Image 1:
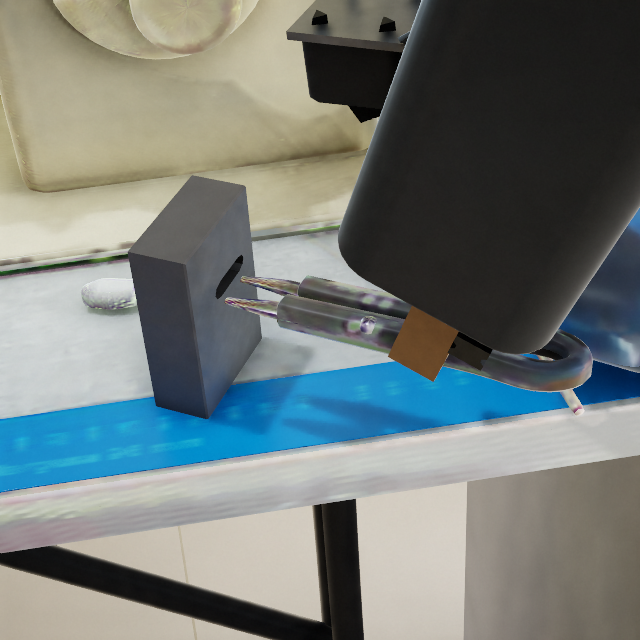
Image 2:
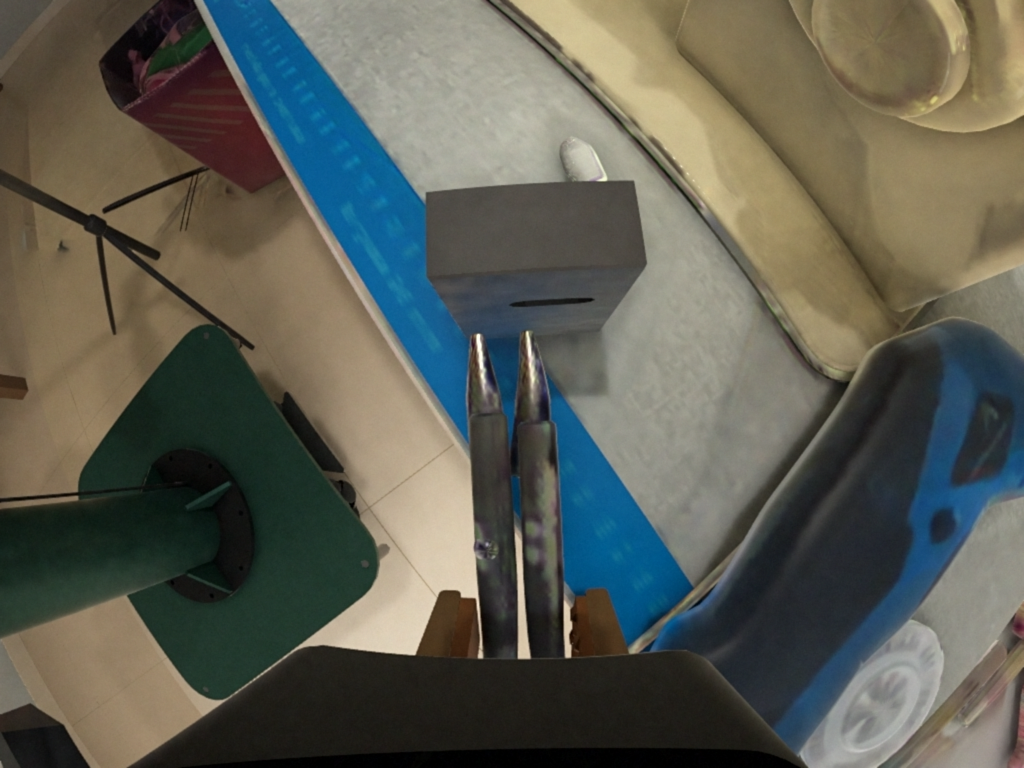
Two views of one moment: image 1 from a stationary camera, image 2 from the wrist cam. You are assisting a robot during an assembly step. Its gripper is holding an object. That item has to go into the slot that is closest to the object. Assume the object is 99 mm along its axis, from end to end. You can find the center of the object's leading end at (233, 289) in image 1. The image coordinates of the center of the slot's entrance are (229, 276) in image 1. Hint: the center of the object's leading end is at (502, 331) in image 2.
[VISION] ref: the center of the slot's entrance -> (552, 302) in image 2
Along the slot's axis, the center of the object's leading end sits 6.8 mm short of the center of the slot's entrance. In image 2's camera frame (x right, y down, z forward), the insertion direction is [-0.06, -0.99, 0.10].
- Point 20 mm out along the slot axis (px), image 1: (294, 290)
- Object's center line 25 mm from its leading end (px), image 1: (317, 308)
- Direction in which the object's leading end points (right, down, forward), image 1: [-0.92, -0.22, 0.32]
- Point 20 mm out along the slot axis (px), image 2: (559, 396)
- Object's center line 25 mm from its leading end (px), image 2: (509, 458)
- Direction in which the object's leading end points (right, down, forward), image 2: [-0.06, -0.99, 0.09]
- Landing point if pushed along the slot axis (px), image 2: (500, 298)
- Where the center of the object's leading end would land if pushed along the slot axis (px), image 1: (211, 284)
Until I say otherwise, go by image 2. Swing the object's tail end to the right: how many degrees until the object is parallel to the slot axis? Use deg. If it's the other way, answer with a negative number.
0
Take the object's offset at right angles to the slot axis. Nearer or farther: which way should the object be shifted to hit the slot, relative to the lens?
Farther
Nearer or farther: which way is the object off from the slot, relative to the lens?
Nearer
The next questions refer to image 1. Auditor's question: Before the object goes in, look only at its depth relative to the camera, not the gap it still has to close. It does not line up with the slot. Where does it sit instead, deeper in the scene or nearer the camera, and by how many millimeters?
Nearer the camera, 11.6 mm
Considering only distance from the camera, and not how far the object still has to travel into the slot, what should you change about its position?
Move it farther from the camera
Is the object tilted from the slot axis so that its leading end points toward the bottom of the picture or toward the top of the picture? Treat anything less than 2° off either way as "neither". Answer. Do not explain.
neither
